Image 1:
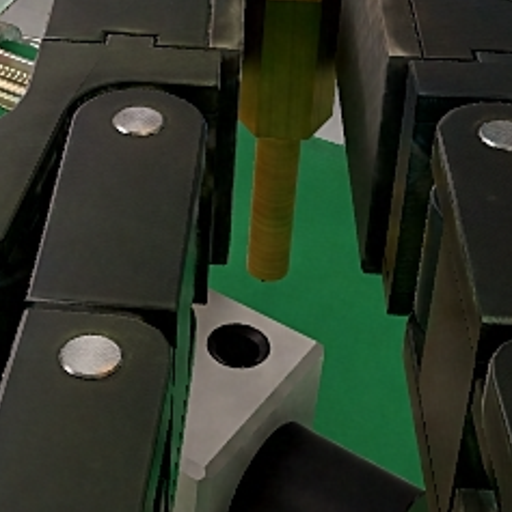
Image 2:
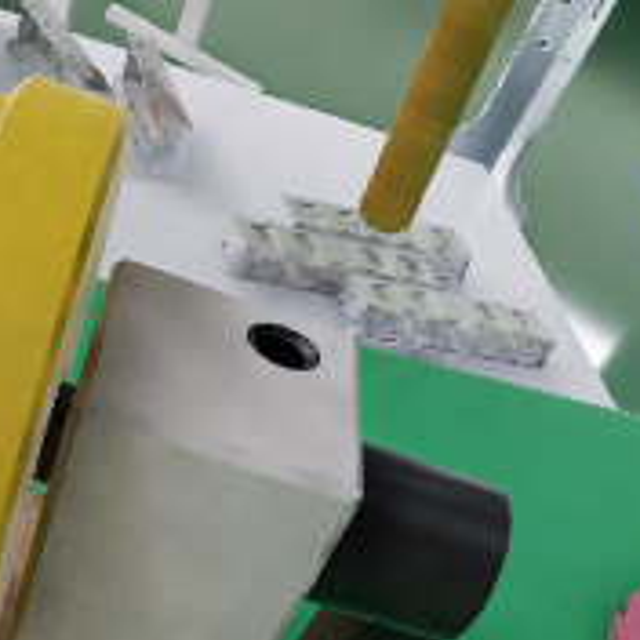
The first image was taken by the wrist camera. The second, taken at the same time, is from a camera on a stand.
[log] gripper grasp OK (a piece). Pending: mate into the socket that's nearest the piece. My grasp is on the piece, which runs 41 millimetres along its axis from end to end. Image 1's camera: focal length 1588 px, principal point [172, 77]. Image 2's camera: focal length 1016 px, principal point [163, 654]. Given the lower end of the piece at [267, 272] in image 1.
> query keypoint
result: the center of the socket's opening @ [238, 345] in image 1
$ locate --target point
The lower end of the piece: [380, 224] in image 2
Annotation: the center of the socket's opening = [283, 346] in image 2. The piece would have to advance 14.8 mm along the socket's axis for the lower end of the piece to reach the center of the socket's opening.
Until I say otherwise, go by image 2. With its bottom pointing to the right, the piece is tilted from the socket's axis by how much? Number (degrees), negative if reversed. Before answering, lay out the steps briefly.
Bottom at [380, 224]
10 mm back along its center line: [431, 110]
If it were straight, that would be at [434, 111]
The difference has a component of 3.3 px to the left
At about 12.08 px/mm, that's 3.3 / 12.08 = 0.3 mm
Its tail end leans asin(0.3 / 10) = 2° that way, so its bottom points to the right
Answer: 2
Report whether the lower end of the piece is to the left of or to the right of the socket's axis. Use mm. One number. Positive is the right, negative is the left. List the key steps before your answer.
Bottom at [380, 224], socket at [283, 346]
Gap along the axis ≈ 14.8 mm
Pushed straight in, it lands at [314, 362]
Its miss has a component of 34.7 px to the right
Scale that way ≈ 9.95 px/mm
Offset = 34.7 / 9.95 = 3.5 mm
Answer: 3.5
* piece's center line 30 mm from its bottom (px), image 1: [285, 61]
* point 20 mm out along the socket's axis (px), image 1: [251, 223]
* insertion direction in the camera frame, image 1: [-0.05, 0.82, 0.57]
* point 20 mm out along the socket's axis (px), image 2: [371, 149]
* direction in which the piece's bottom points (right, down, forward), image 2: [-0.26, 0.64, 0.72]
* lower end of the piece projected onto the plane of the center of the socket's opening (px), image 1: [256, 362]
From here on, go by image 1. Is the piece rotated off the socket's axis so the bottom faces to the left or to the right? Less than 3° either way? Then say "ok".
ok
